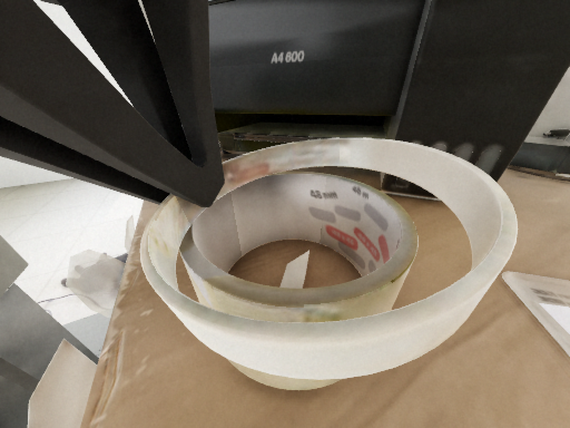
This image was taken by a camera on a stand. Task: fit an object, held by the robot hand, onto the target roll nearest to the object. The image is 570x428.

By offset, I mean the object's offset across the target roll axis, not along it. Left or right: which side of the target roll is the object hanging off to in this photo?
right
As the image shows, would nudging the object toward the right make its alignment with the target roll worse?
Yes
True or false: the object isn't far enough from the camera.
True
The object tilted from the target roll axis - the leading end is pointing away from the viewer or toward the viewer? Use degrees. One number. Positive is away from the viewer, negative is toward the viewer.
3
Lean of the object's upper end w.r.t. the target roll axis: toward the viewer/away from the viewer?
toward
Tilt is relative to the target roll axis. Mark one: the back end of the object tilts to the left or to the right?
left
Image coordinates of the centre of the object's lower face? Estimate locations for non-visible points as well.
[306, 213]
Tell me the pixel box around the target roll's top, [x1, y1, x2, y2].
[176, 171, 417, 307]
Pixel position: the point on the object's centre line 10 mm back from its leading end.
[303, 186]
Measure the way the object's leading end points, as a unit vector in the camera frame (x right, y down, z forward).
[0.15, 0.82, 0.55]
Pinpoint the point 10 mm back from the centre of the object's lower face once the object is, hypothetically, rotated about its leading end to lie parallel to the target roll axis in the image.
[307, 185]
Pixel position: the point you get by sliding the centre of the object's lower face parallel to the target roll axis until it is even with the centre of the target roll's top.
[305, 230]
